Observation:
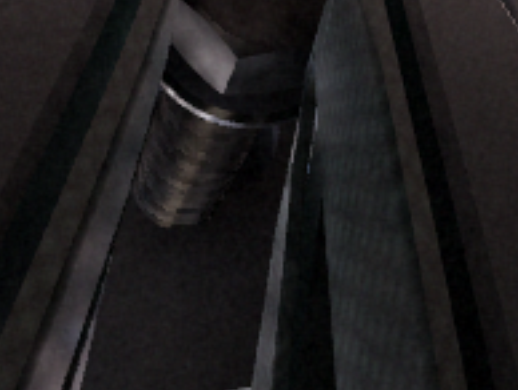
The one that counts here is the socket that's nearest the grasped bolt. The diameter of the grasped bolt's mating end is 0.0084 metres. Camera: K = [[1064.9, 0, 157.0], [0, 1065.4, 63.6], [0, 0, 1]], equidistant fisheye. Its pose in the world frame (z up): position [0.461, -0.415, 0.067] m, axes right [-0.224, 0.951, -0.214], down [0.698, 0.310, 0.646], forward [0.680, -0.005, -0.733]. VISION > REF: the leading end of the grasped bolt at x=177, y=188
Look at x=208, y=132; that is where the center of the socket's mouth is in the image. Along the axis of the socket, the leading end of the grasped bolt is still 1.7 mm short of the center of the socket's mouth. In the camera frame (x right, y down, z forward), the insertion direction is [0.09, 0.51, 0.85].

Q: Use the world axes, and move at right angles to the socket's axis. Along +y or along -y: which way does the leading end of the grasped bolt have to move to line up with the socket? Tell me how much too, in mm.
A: +y, 1.0 mm
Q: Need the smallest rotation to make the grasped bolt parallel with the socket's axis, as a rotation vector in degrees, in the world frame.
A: [4, 3, 13]
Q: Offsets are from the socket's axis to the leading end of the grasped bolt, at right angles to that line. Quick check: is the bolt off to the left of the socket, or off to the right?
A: It's off to the left.
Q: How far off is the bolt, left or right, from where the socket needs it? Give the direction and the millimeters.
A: 3.6 mm left
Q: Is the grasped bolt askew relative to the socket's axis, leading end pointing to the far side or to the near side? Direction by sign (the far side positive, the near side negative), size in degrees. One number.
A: 2
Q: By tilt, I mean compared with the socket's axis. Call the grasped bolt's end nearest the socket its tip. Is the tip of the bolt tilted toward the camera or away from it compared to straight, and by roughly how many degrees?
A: Away from the camera, 2°
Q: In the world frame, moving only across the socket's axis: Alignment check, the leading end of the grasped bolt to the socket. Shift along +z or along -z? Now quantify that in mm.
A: -z, 6.8 mm
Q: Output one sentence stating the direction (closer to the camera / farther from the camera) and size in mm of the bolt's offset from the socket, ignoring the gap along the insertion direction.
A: The bolt is 6.4 mm closer to the camera.
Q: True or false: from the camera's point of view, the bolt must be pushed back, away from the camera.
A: True
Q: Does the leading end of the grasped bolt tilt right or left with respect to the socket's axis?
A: Left
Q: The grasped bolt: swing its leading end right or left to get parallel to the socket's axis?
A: Right
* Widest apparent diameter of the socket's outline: 143 px
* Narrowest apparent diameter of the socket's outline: 125 px
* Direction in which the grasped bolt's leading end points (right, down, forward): [-0.15, 0.50, 0.85]
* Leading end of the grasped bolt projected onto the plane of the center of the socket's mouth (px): x=178, y=196
